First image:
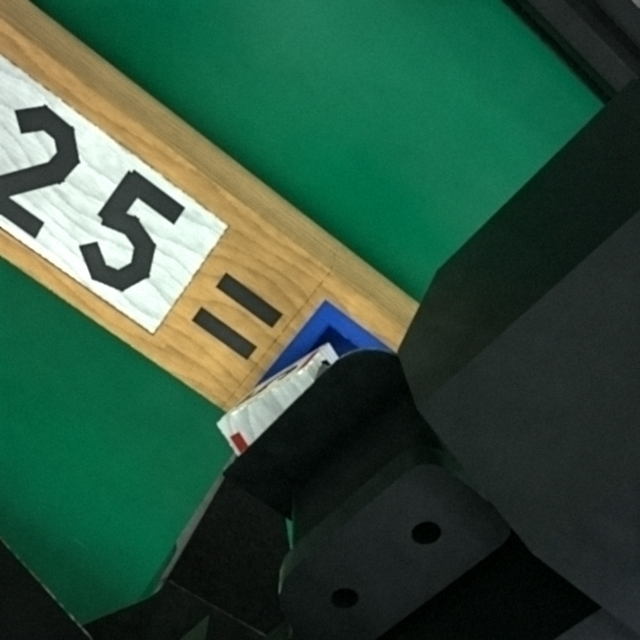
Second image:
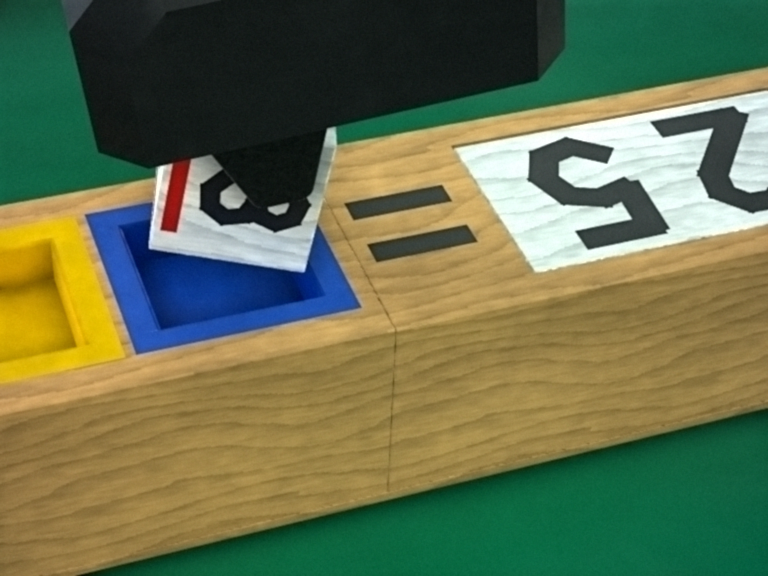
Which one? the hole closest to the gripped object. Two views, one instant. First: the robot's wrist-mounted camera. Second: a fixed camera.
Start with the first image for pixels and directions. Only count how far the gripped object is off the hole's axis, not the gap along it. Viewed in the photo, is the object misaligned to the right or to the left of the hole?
Left

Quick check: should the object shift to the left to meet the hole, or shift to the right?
It should shift to the right.

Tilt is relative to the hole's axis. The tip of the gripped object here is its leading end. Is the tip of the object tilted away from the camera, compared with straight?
Yes

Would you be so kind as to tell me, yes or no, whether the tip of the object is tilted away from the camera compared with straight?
Yes

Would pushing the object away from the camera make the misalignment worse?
Yes

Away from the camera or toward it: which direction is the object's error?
Away from the camera.

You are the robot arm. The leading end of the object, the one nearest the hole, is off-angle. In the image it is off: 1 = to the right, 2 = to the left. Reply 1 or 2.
1

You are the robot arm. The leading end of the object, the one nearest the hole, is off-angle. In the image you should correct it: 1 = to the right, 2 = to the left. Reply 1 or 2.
2

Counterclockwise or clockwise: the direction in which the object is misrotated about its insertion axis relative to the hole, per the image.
clockwise
